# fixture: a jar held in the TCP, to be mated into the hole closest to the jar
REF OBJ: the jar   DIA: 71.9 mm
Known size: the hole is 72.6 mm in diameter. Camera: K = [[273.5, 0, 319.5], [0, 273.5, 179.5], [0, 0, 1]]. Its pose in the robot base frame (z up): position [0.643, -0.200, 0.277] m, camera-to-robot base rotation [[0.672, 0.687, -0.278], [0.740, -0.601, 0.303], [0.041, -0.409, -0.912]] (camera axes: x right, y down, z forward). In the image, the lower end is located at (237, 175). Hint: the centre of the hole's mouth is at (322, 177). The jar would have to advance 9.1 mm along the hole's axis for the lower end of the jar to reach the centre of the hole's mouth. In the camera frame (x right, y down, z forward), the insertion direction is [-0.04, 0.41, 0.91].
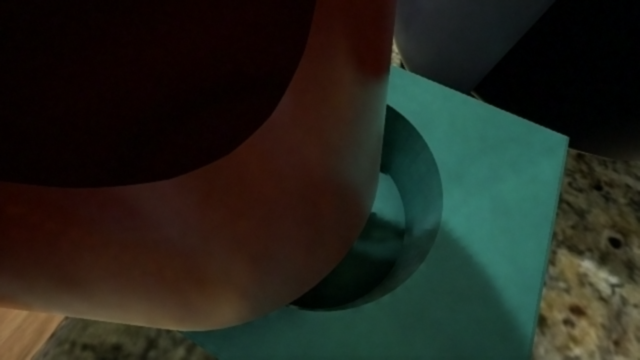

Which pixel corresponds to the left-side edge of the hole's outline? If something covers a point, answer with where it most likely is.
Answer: (197, 202)

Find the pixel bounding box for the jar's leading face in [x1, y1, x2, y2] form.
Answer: [106, 87, 370, 322]

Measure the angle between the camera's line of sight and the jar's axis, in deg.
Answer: 41

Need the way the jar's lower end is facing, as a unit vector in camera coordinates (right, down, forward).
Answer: [0.13, 0.53, 0.84]

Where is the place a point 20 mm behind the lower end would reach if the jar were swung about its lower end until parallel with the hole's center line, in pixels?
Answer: (213, 131)

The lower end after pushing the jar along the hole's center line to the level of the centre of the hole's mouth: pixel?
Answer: (244, 188)

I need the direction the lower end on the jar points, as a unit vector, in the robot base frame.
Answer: [0.22, 0.03, -0.98]

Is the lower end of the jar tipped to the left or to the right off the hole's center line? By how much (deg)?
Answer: 7° right

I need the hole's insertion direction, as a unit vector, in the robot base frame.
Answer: [0.00, 0.00, -1.00]

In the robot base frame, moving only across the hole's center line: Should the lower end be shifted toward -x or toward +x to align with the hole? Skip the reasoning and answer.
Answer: +x

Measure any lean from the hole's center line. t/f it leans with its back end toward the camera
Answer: false

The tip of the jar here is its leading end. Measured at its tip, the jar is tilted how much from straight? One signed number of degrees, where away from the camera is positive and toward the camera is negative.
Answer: -10°

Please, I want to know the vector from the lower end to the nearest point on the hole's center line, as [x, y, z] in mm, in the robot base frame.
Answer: [12.2, 19.3, 0.0]

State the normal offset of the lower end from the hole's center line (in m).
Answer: 0.0229

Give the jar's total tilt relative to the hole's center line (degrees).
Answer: 13
